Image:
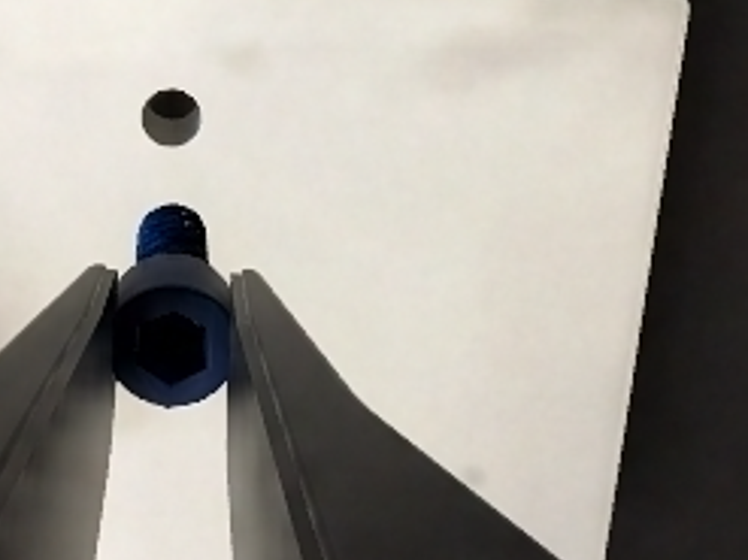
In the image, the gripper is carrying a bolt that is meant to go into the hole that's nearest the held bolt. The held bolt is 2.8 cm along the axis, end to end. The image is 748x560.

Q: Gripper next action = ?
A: Move the bolt 1 mm left and 4 mm toward the camera. Then push it straight in.
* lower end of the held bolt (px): (172,234)
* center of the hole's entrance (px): (171,117)
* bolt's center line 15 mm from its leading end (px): (172,288)
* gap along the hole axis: 34 mm
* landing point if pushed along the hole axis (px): (174,145)
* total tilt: 1°
